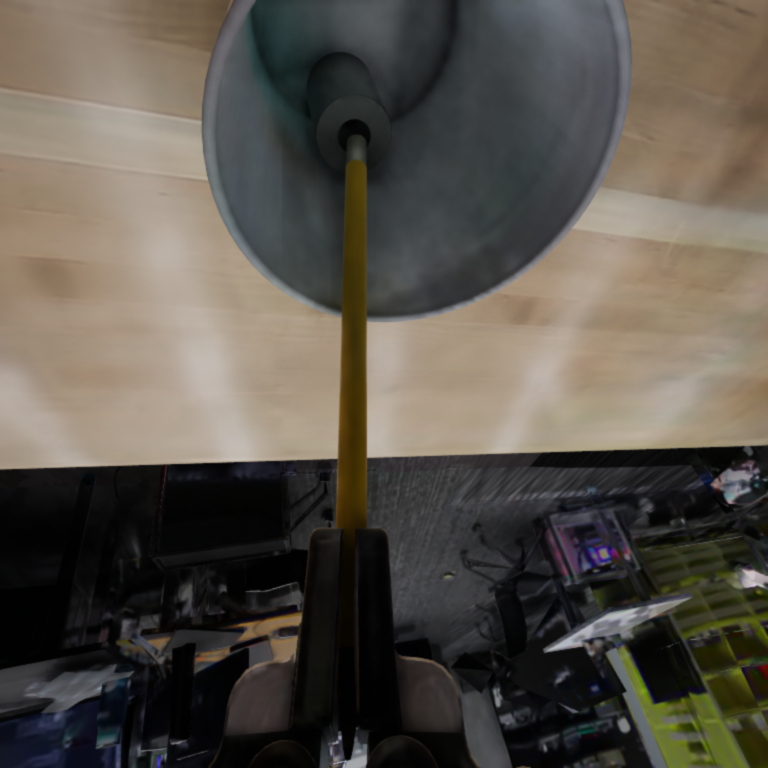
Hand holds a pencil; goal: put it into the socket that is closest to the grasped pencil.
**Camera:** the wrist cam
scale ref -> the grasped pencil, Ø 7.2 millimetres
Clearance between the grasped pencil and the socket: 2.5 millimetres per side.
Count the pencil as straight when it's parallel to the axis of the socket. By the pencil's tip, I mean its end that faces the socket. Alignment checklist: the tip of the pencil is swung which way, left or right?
right

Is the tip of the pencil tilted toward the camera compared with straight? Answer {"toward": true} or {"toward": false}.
{"toward": true}

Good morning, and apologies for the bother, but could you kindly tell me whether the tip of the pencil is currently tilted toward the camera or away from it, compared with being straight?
Toward
